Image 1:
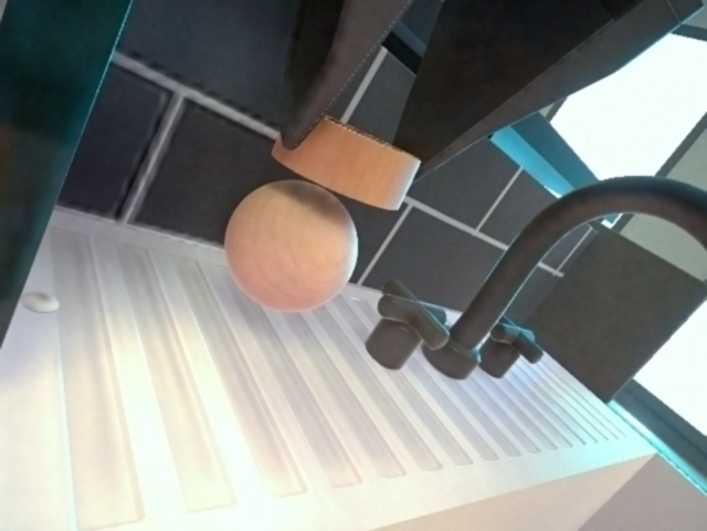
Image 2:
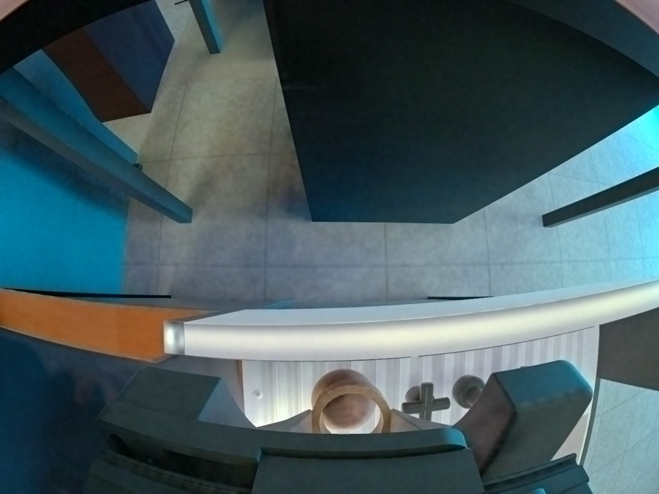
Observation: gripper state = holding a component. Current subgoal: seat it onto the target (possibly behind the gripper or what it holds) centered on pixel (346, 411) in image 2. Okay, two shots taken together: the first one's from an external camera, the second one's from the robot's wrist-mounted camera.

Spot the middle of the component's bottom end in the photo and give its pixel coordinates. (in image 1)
(336, 180)

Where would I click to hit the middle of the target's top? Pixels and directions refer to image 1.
(324, 191)

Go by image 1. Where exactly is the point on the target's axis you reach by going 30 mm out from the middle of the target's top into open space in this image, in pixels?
(378, 100)

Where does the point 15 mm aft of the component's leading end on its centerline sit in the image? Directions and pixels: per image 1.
(356, 132)

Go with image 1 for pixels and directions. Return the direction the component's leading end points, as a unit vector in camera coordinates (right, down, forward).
[-0.40, 0.87, 0.29]

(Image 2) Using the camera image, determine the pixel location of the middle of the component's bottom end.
(351, 414)

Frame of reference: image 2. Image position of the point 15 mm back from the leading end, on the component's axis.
(351, 422)

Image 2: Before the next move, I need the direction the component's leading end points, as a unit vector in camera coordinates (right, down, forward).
[0.06, 0.24, 0.97]

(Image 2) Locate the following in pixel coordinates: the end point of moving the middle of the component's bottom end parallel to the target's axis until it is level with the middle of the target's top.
(350, 411)

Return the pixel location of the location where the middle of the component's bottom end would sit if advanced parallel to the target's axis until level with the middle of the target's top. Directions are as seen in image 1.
(329, 192)

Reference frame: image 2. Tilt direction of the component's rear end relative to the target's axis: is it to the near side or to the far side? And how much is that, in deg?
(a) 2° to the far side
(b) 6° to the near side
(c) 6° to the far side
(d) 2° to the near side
b

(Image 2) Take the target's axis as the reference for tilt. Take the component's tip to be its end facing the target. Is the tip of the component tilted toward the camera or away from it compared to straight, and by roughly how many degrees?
Away from the camera, 6°

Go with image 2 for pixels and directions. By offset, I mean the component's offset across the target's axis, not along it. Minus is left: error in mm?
1.8 mm

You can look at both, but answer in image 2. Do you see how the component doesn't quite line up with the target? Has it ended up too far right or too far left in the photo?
It's ended up too far right.

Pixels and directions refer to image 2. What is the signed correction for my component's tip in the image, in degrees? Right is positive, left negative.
-4°
